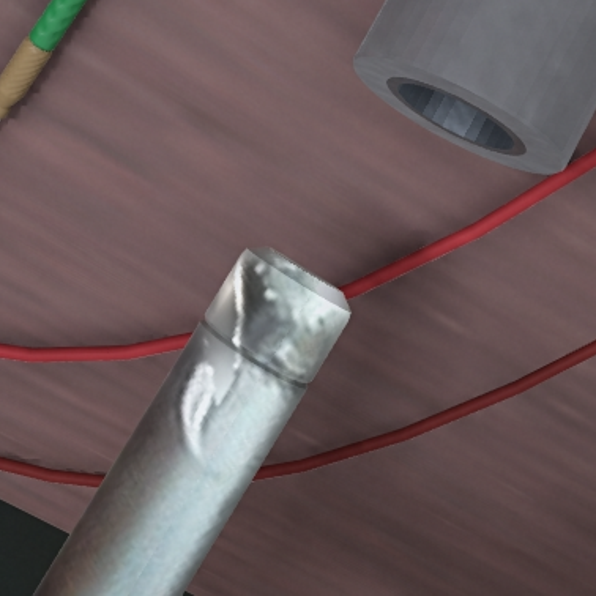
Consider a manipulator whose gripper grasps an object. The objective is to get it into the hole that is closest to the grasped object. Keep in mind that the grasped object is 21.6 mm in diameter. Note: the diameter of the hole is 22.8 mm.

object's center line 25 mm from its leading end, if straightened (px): (234, 399)

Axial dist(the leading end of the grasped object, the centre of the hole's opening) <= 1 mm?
no
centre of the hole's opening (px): (455, 116)
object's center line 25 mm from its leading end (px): (229, 394)
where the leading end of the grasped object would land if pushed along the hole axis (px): (404, 89)

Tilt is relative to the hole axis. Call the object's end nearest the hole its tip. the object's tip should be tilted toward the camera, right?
no
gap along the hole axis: 36.3 mm
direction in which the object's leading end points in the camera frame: [0.52, -0.85, 0.03]
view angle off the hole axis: 77 deg
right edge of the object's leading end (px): (353, 299)
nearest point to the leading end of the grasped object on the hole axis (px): (357, 298)
